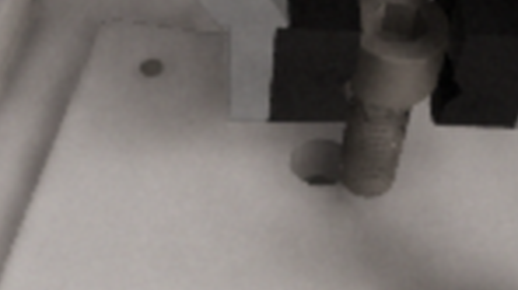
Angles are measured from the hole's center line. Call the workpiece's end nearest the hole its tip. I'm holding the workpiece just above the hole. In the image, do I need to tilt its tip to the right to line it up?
Yes
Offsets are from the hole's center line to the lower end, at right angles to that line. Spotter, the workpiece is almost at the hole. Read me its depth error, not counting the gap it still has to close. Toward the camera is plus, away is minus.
+4.6 mm
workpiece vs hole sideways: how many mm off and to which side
6.8 mm, right
